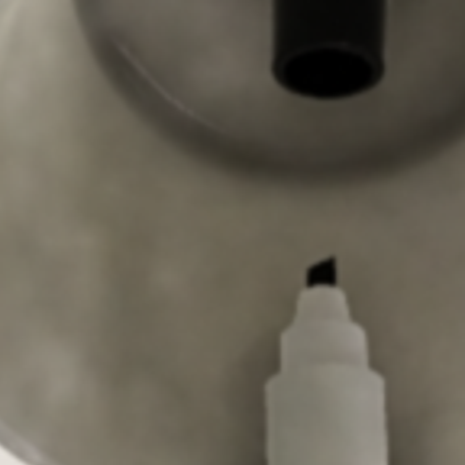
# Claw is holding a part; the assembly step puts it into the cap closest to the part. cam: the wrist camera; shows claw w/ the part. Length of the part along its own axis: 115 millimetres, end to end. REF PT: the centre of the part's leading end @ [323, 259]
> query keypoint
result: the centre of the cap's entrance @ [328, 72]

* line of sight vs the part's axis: 63°
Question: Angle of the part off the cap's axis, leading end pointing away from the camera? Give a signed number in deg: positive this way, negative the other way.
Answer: +9
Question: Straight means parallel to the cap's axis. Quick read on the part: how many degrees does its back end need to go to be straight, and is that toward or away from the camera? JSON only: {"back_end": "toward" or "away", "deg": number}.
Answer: {"back_end": "away", "deg": 9}
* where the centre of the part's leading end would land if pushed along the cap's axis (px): [328, 85]
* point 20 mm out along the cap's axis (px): [324, 203]
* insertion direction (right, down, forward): [0.03, -0.99, 0.12]
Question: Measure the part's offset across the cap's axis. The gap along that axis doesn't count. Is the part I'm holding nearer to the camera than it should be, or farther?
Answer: It's farther than it should be.
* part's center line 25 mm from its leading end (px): [329, 421]
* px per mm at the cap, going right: 6.8
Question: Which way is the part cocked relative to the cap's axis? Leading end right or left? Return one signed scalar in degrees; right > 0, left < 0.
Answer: -3
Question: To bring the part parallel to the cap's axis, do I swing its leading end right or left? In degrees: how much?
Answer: right, 3°
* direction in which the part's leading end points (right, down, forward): [-0.01, -0.96, 0.27]
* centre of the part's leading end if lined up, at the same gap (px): [322, 251]
